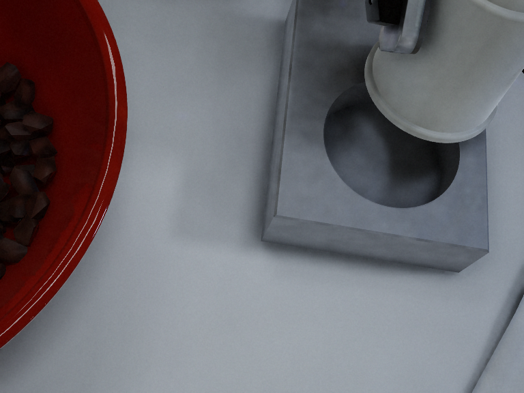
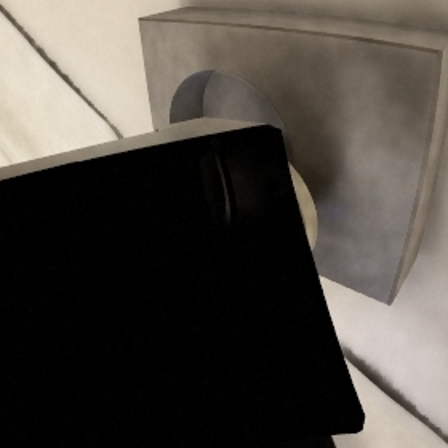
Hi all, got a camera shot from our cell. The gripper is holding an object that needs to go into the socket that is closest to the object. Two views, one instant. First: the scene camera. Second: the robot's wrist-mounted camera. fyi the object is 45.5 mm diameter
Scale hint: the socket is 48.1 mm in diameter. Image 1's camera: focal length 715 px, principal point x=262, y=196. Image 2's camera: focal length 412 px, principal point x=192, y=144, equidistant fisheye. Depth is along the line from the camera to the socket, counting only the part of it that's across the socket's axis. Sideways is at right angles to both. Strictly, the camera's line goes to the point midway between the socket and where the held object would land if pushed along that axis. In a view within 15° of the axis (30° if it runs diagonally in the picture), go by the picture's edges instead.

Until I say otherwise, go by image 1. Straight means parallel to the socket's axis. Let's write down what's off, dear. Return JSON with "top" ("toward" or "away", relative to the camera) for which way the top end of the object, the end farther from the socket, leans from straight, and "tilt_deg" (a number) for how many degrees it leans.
{"top": "away", "tilt_deg": 6}
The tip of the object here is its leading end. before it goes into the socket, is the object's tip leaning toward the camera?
yes
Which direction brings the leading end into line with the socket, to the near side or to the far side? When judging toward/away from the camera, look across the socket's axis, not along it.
Near side
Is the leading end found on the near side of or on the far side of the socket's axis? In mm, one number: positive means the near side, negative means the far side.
-17.2
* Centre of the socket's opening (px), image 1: x=392, y=141
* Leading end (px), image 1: x=429, y=86
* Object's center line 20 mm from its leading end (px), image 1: x=455, y=45
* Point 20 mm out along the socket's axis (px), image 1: x=414, y=112
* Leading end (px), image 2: x=238, y=207
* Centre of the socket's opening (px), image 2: x=225, y=147
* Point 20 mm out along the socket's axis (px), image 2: x=178, y=176
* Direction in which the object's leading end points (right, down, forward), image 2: [0.60, -0.41, 0.69]
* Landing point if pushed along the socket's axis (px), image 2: x=267, y=184
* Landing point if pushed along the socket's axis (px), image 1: x=414, y=106
